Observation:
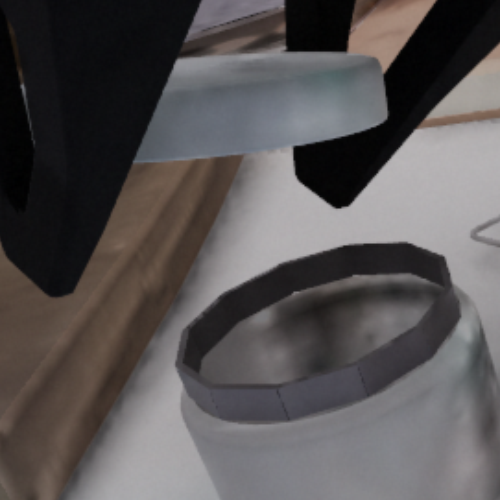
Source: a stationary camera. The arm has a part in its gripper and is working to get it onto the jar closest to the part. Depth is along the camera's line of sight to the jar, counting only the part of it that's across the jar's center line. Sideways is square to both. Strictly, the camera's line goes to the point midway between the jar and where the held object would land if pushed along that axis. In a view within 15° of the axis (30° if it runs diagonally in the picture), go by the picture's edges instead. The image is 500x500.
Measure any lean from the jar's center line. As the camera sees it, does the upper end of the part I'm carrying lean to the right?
Yes
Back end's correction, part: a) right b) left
b
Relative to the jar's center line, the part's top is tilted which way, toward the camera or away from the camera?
away
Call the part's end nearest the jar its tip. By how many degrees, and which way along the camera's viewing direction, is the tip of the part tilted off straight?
8° toward the camera
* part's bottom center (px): [214, 129]
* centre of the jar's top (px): [316, 308]
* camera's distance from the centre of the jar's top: 23.1 cm
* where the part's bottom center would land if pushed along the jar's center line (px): [286, 314]
